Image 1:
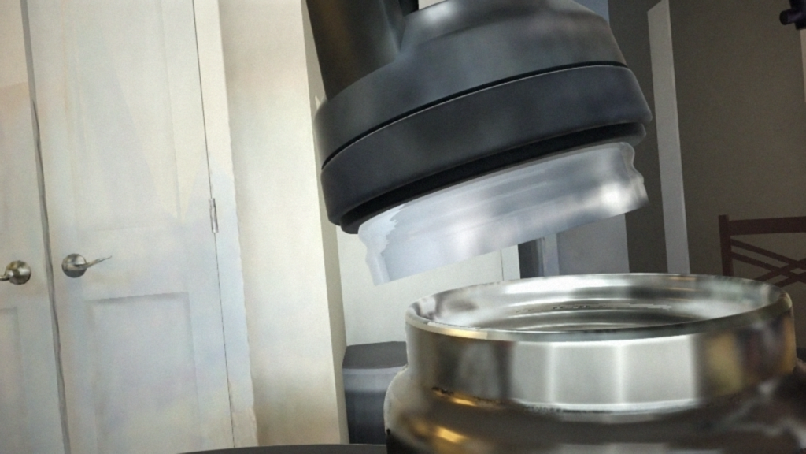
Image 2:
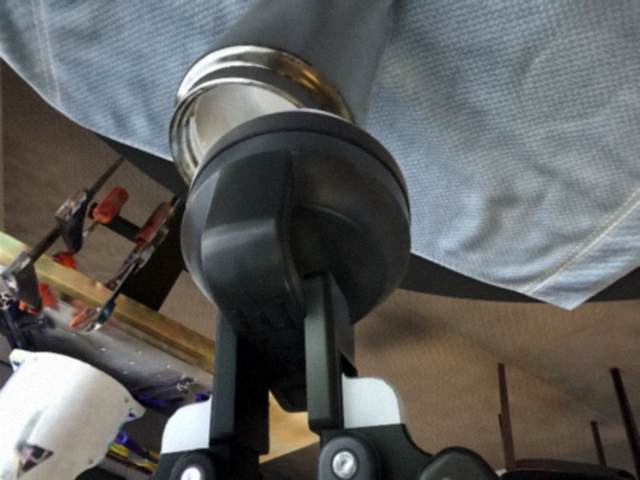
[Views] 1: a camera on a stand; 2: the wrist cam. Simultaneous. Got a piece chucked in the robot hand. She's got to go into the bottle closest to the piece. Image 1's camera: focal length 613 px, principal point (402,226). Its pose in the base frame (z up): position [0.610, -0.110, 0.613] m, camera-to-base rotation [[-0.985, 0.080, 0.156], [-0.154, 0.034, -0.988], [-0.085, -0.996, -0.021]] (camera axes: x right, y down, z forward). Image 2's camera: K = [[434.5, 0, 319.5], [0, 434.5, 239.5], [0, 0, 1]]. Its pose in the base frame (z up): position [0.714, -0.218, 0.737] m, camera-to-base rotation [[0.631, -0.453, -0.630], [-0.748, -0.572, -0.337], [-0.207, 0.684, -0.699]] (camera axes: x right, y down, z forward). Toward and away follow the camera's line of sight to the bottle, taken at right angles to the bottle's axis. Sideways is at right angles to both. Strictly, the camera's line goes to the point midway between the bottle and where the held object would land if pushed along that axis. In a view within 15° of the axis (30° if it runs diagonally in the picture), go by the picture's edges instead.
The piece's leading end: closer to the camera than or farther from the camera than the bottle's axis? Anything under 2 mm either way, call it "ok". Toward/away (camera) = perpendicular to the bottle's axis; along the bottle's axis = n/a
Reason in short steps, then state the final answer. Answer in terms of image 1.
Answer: Image 1: leading end at (507,247), bottle at (580,295)
Image 2: leading end at (302,190), bottle at (251,164)
Let g be the gap along the axis, d the offset away from image 1's camera, and s the offset to the right in image 1
s ≈ -15.1 mm
In image 1 it looks 12.2 mm out along the axis: 0.99 g + 0.15 d + 0.01 s = 12.2
In image 2 it looks 22.2 mm across the axis (right is positive): 0.97 d - 0.24 s = 22.2
Solving: g = 9.6 mm, d = 19.2 mm
Final answer: Farther

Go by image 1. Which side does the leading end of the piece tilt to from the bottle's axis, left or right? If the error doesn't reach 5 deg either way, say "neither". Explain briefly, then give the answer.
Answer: Leading end at (507,247)
50 mm back along its center line: (447,55)
If it were straight, that would be at (490,41)
The difference has a component of 44.8 px left
At about 4.1 px/mm, that's 44.8 / 4.1 = 10.9 mm
Its back end leans asin(10.9 / 50) = 13° that way, so its leading end points right
Final answer: Right

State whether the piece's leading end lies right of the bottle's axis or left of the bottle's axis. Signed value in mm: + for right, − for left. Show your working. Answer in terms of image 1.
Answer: Leading end at (507,247), bottle at (580,295)
Gap along the axis ≈ 9.6 mm
Pushed straight in, it lands at (510,287)
Its miss has a component of 68.4 px left
Scale that way ≈ 4.53 px/mm
Offset = 68.4 / 4.53 = 15.1 mm
Final answer: -15.1

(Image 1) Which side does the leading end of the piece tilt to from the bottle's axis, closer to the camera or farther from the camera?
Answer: Closer
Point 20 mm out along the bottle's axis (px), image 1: (572,199)
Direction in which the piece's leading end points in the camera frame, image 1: [0.29, 0.96, -0.07]
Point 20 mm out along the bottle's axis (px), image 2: (235,193)
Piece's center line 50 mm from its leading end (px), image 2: (294,272)
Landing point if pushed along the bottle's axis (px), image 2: (308,176)
